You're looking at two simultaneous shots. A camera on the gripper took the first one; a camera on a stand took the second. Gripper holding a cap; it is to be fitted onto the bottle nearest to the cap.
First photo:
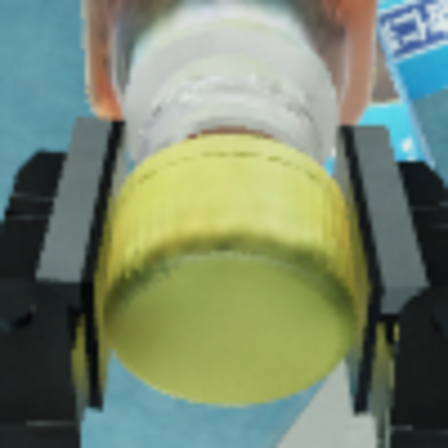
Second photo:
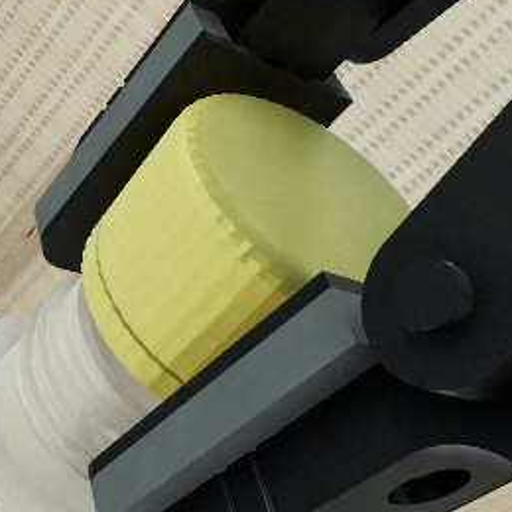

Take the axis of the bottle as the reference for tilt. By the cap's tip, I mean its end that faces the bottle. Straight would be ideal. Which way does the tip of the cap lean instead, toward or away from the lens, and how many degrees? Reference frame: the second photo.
Away from the lens, 6.7°
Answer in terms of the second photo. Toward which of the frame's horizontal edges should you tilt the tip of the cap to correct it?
Toward the top edge
